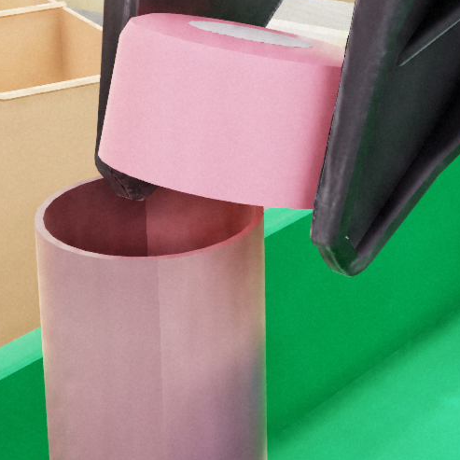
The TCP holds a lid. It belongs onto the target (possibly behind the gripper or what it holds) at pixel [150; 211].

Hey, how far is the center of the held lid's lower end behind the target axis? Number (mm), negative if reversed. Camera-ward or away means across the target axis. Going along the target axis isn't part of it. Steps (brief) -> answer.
Lower end at [224, 174], target at [150, 211]
Gap along the axis ≈ 10.3 mm
Pushed straight on, it lands at [225, 228]
Its miss has a component of 20.4 px toward the viewer
Scale that way ≈ 2.27 px/mm
Offset = 20.4 / 2.27 = 9.0 mm
So: -9.0
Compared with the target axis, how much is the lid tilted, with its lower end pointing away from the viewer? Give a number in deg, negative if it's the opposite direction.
-11
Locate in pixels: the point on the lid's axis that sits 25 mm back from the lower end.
[251, 34]
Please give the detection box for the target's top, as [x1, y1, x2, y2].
[35, 168, 264, 260]
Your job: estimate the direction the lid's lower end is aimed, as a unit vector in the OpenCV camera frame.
[-0.19, 0.98, 0.09]
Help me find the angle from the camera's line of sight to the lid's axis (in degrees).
79°
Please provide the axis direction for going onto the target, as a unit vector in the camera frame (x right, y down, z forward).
[0.00, 0.95, 0.30]
